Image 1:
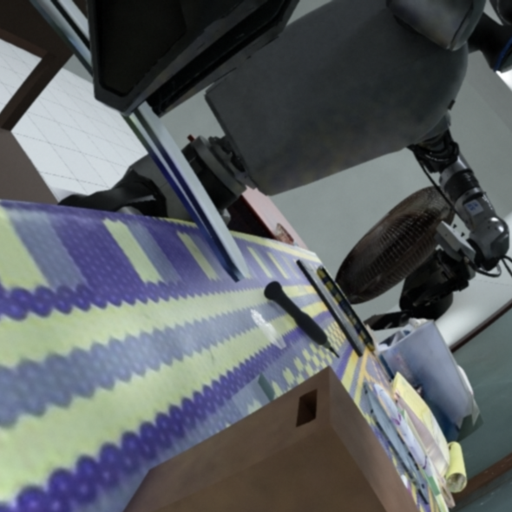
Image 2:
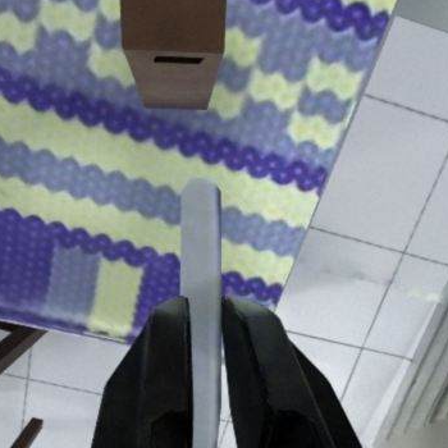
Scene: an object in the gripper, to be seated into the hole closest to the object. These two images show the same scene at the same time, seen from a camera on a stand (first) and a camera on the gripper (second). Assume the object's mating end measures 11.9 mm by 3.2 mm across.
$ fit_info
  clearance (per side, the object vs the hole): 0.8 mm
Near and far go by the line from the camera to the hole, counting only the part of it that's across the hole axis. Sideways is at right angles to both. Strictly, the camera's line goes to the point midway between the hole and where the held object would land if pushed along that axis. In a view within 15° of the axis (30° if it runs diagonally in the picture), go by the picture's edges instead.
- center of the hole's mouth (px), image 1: (307, 407)
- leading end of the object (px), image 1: (242, 277)
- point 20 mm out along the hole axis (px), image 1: (249, 328)
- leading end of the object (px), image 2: (201, 178)
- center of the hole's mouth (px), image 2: (178, 60)
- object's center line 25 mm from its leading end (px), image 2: (200, 270)
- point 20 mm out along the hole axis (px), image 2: (178, 144)
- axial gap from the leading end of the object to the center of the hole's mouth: 29 mm
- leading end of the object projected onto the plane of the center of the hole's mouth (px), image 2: (203, 50)
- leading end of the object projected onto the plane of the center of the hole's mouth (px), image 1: (336, 404)
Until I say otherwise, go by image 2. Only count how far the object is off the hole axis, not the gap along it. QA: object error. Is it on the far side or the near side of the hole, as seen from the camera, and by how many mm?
Near side, 7 mm
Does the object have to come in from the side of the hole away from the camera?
No
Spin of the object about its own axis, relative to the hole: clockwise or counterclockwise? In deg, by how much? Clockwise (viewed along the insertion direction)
2° counterclockwise
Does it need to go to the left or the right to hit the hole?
left
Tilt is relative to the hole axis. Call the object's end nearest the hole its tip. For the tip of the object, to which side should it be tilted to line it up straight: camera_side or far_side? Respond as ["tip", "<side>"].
["tip", "camera_side"]
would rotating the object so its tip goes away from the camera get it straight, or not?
no
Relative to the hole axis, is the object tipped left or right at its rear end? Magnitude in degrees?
1° right
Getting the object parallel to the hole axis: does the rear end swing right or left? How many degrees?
1° left
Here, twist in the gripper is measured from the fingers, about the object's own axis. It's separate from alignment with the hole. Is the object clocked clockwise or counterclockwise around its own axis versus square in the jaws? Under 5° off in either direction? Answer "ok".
ok
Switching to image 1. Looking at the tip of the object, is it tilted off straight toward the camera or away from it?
Away
